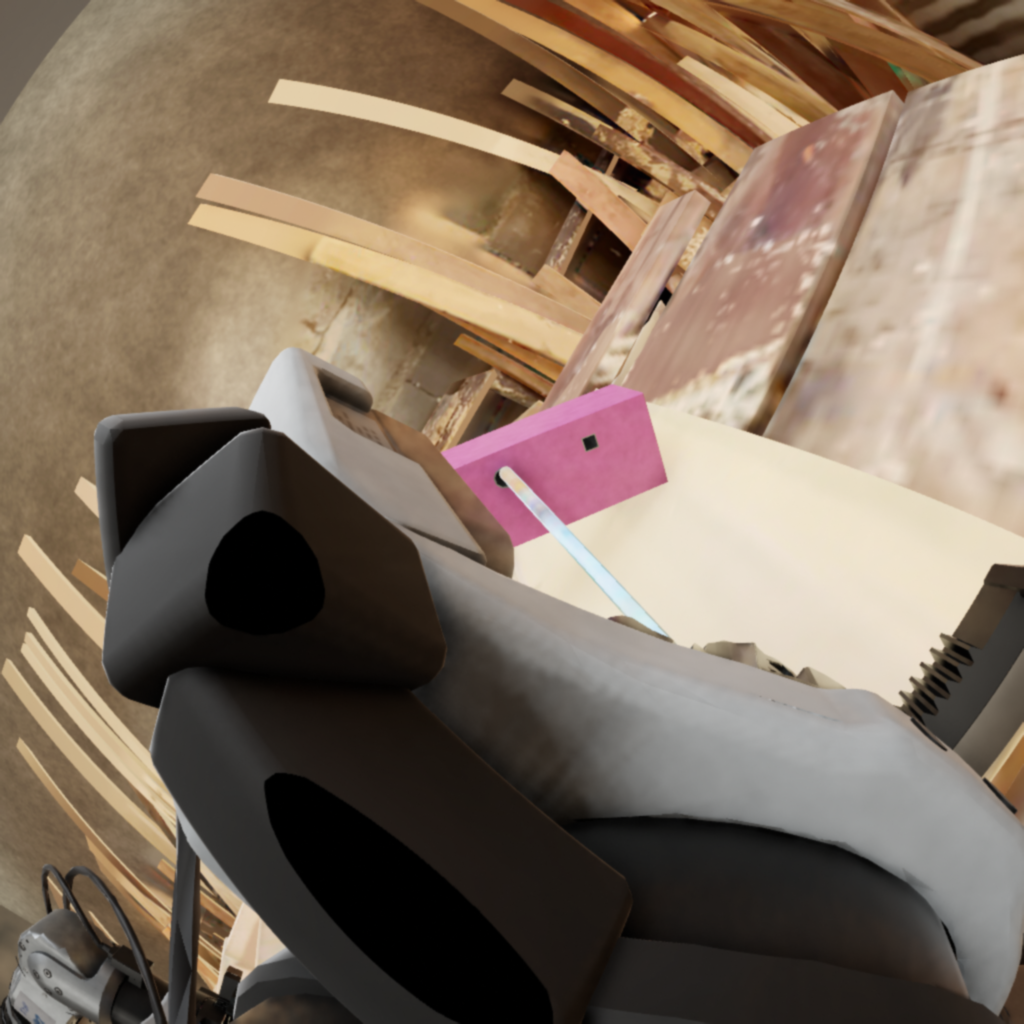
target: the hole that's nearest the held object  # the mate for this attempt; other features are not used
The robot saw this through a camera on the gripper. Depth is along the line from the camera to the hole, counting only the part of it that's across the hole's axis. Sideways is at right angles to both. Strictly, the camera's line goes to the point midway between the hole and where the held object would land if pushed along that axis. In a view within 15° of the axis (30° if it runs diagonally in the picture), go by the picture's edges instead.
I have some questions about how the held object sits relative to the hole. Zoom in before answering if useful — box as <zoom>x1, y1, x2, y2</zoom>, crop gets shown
<zoom>450, 420, 550, 520</zoom>
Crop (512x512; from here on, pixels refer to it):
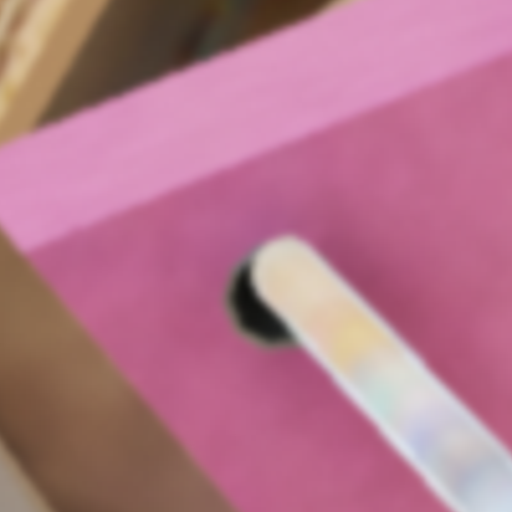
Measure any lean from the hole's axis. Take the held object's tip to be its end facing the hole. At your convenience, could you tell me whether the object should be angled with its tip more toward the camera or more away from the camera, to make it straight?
Away
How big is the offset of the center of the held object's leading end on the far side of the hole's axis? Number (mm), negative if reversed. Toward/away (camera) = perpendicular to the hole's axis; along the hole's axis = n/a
-3.4
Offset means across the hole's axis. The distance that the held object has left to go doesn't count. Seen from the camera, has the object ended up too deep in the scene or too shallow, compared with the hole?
Too shallow
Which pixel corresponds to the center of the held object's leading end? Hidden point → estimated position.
(277, 263)
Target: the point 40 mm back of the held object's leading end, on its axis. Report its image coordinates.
(439, 437)
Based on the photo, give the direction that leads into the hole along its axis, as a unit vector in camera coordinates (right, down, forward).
[-0.17, -0.32, 0.93]
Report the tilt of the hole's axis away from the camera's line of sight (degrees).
17.6 deg
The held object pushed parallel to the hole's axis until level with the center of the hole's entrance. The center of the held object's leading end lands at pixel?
(275, 259)
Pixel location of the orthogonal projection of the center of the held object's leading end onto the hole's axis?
(282, 299)
